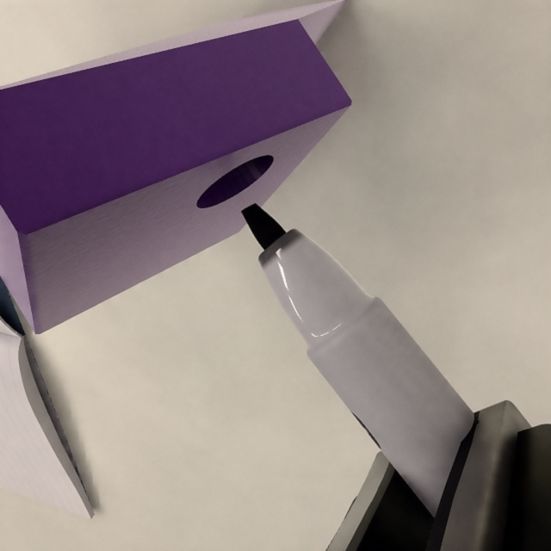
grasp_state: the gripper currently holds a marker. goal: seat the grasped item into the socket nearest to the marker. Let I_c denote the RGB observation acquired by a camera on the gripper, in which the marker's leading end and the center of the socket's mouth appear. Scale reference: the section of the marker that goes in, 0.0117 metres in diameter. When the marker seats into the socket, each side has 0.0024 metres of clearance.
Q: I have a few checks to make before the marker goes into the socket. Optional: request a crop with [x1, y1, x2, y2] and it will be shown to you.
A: [150, 100, 470, 420]
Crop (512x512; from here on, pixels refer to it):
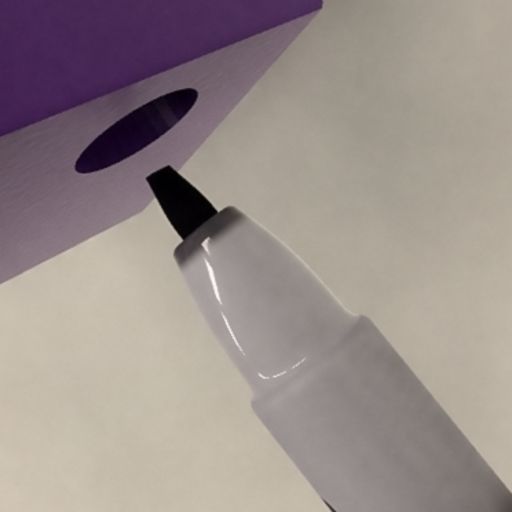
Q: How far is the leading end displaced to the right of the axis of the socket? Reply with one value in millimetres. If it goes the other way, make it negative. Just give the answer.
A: -0.5
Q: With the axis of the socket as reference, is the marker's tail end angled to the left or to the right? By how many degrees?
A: 6 deg right
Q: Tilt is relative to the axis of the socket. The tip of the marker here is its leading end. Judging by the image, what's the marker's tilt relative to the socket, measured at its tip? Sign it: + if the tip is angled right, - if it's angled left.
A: -6°
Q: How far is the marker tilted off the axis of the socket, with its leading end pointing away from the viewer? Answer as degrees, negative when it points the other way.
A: -1
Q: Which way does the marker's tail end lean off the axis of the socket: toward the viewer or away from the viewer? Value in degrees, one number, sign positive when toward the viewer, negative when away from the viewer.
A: -1
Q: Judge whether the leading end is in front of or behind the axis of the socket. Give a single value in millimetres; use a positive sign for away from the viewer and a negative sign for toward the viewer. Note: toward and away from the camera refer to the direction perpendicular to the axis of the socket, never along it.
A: -2.4
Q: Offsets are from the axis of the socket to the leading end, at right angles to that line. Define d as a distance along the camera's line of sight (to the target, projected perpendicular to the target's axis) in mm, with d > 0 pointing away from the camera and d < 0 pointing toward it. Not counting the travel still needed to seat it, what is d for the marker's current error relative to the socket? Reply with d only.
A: -2.4
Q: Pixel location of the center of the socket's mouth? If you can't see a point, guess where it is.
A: (137, 132)
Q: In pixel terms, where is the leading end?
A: (153, 167)
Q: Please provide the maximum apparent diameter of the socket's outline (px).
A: 144
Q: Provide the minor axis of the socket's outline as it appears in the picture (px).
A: 37
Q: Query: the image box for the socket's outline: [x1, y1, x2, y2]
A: [74, 88, 197, 173]
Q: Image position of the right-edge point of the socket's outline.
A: (198, 92)
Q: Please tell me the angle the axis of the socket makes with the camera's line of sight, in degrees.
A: 76
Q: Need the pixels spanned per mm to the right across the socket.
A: 8.8
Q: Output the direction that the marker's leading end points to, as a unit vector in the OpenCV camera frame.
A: [-0.62, -0.78, 0.02]
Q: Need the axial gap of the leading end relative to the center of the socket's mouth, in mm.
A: 4.9
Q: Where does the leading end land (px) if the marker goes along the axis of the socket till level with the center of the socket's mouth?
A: (129, 130)
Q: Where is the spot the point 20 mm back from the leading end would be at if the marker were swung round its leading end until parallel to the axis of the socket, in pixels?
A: (251, 320)
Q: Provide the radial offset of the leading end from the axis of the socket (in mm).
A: 2.5
